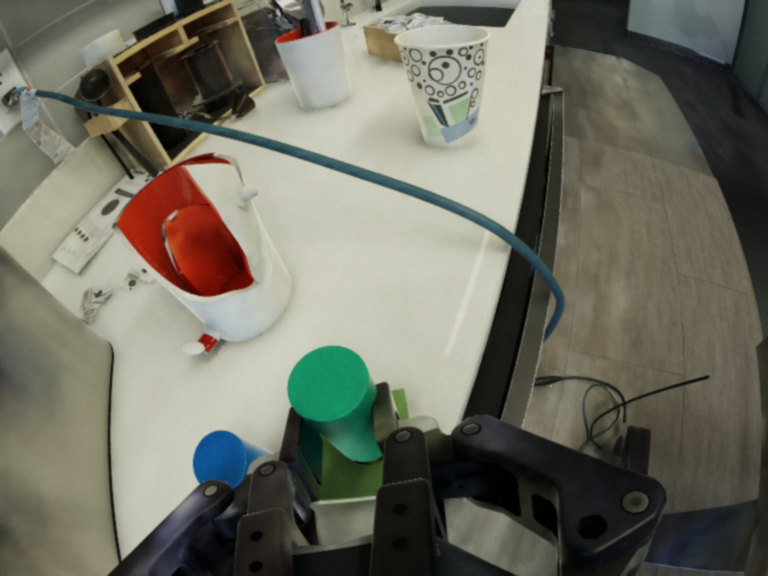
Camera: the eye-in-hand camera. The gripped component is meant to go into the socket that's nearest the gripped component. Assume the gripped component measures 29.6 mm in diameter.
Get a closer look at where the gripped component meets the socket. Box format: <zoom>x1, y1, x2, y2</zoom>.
<zoom>300, 360, 430, 490</zoom>
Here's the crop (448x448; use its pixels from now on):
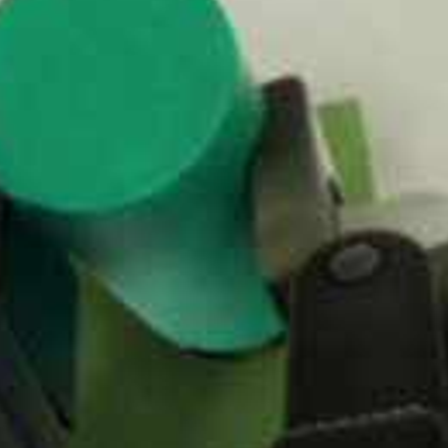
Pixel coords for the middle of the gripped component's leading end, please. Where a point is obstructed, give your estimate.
[224, 252]
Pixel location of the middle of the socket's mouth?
[233, 259]
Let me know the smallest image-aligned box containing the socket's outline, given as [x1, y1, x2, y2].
[133, 163, 337, 360]
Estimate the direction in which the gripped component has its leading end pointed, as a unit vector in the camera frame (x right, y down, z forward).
[0.18, 0.64, 0.75]
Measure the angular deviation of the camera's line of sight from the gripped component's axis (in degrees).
21.4°
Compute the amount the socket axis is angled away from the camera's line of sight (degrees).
17.4°
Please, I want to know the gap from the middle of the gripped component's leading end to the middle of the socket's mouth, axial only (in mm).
6.0 mm
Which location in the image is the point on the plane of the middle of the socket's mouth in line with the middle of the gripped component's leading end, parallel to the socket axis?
[233, 261]
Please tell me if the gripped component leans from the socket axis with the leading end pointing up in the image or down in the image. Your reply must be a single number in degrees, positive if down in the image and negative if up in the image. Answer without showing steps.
4.0
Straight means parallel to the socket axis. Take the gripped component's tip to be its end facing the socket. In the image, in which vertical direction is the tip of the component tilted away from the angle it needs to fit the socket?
Down
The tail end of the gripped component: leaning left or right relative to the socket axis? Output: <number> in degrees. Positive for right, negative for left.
-0.6
